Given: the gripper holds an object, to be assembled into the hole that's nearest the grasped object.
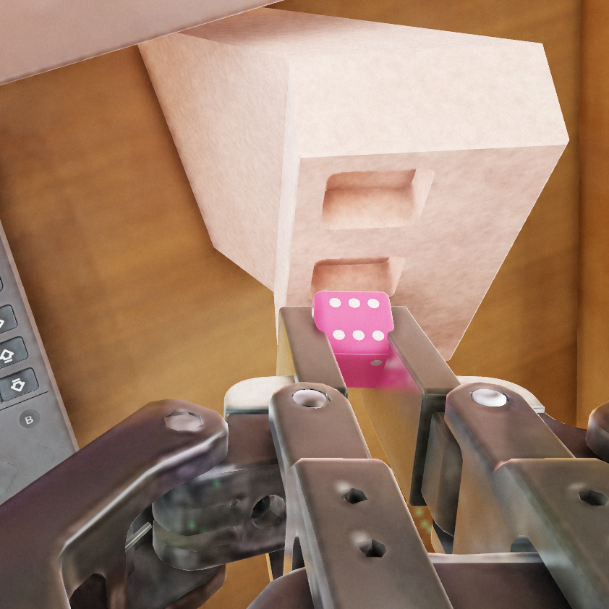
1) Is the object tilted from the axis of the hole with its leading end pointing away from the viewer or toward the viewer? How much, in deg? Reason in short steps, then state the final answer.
If it were straight, the object would be seen about 64° from end-on
It's seen about 56° from end-on
Its rear end leans 64 - 56 = 8° toward the viewer, so its leading end points away from the viewer
=> 8° away
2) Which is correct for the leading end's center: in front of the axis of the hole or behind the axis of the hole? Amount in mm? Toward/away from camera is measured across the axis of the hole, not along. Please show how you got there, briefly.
Leading end at [345, 309], hole at [355, 279]
Gap along the axis ≈ 8.0 mm
Pushed straight in, it lands at [341, 272]
Its miss has a component of 8.7 px toward the viewer
Scale that way ≈ 2.41 px/mm
Offset = 8.7 / 2.41 = 3.6 mm
=> 3.6 mm in front
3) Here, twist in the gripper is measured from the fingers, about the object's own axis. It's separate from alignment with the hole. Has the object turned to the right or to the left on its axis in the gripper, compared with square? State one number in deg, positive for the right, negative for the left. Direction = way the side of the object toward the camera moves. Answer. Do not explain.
2
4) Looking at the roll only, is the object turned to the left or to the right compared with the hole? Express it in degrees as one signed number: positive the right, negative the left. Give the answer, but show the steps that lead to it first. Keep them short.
Across its leading end, its midline runs from [308, 308] to [381, 309]
Matched to the hole, that would run from [308, 310] to [382, 307]
So it's rolled about 5° to the right
=> 5
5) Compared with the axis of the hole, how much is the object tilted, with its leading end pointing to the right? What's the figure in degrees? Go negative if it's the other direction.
-1
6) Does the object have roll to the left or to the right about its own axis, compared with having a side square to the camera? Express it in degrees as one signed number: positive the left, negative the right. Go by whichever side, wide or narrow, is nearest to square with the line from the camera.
-15
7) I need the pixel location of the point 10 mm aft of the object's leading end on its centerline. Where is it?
[350, 353]
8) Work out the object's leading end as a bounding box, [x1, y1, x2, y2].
[303, 286, 389, 329]
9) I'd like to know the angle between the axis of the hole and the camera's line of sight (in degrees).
62
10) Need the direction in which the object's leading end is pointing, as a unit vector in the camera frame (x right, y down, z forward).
[0.02, -0.81, 0.58]
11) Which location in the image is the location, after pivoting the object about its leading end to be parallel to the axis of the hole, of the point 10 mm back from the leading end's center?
[350, 356]
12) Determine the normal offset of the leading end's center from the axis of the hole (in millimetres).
4.4
